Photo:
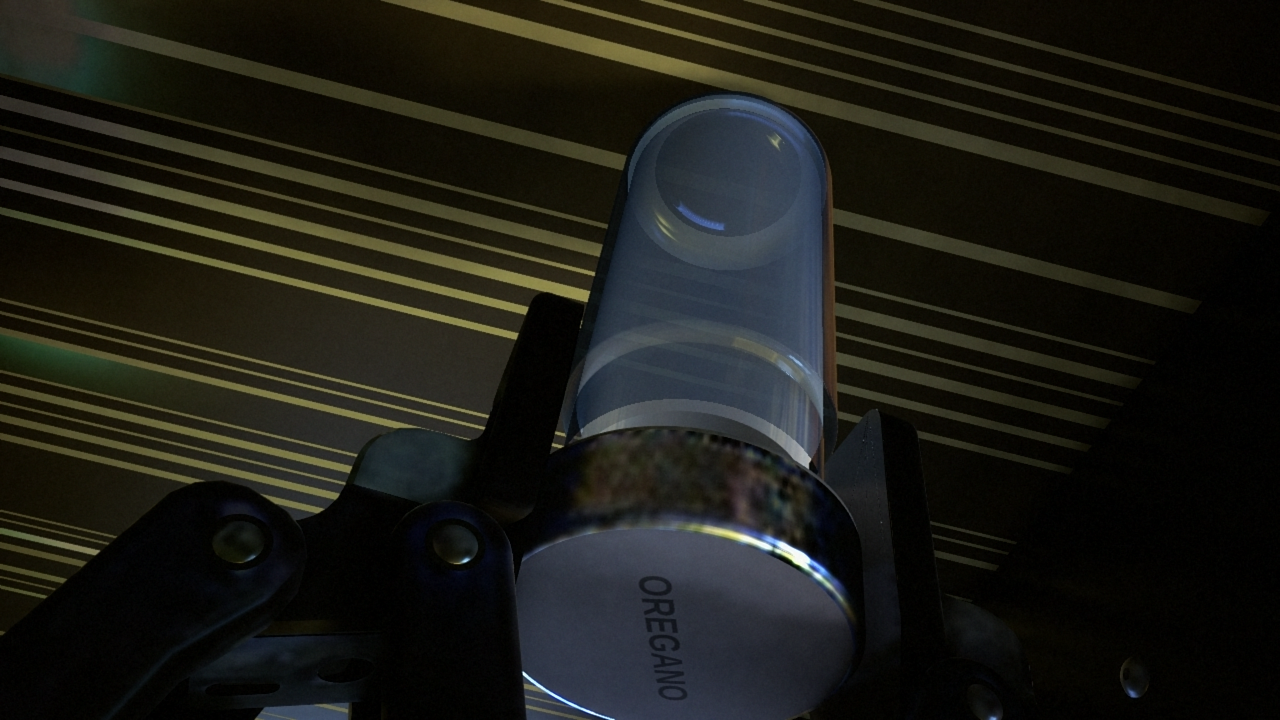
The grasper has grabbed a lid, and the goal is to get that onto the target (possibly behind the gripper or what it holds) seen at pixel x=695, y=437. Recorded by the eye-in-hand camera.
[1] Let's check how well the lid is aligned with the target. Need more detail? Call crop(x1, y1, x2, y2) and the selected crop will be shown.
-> crop(350, 0, 1010, 660)
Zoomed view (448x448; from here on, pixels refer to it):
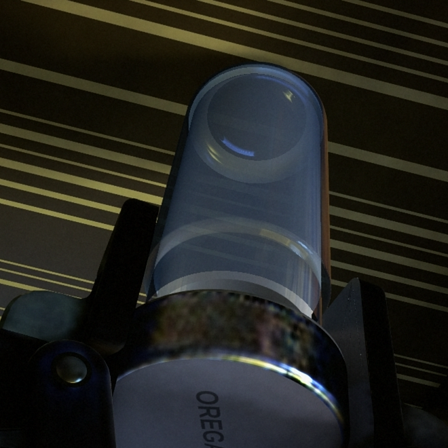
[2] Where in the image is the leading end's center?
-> (224, 371)
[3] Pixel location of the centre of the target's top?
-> (234, 296)
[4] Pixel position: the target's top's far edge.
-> (227, 355)
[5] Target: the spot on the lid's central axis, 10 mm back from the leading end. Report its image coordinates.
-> (219, 417)
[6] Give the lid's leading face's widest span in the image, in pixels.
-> 241
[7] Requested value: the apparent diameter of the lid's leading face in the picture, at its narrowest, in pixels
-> 149
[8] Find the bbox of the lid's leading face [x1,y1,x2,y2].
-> [106, 287, 346, 438]
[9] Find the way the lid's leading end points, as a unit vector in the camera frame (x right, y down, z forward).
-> [0.12, -0.67, 0.73]
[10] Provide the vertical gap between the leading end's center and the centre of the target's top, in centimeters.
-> 3.04
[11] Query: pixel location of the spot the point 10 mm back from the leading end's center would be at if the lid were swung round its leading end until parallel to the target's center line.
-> (218, 417)
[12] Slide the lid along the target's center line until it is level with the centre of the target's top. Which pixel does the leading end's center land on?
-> (238, 260)
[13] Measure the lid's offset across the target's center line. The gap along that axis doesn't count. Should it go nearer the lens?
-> No
